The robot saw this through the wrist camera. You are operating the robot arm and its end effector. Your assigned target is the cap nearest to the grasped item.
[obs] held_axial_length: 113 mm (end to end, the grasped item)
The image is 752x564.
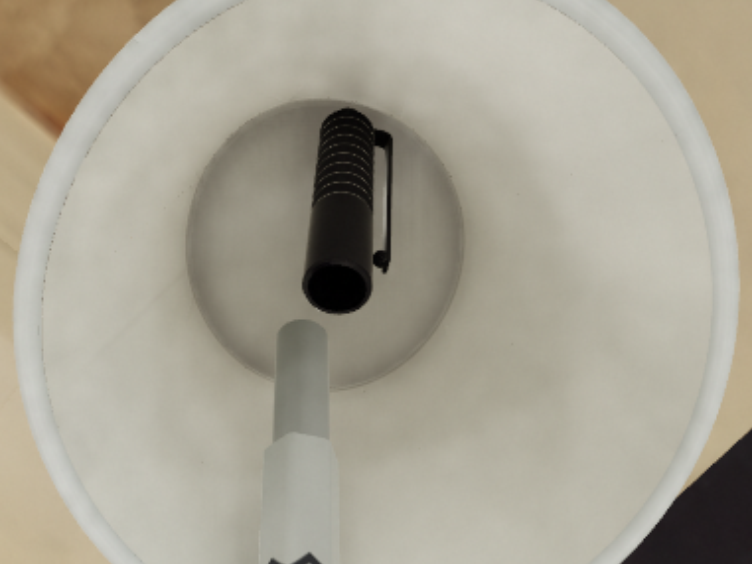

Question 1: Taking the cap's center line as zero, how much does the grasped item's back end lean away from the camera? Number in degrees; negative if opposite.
-3.9
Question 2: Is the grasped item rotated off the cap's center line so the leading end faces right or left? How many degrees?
left, 3.1°
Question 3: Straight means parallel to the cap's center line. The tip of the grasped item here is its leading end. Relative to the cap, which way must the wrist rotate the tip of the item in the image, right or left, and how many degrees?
Right, 3.1 degrees
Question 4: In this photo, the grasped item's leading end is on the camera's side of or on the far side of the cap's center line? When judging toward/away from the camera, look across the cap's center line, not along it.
far side
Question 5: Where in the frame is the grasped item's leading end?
(302, 340)
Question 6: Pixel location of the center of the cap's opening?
(337, 288)
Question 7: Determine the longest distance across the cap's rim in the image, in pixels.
59 px
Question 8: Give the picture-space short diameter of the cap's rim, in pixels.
46 px
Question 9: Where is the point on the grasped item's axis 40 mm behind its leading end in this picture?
(300, 526)
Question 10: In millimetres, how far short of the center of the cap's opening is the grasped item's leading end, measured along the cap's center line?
11.4 mm
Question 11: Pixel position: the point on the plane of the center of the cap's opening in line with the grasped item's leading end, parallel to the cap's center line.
(306, 294)
